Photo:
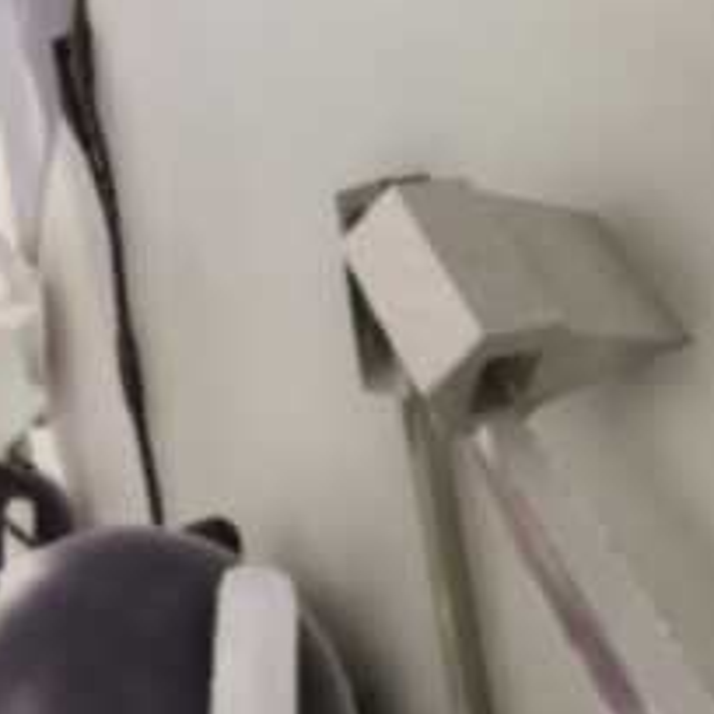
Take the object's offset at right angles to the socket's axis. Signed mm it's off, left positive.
3.9 mm
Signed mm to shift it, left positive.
-3.9 mm
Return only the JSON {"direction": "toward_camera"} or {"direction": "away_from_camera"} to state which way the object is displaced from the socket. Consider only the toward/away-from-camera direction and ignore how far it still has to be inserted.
{"direction": "away_from_camera"}
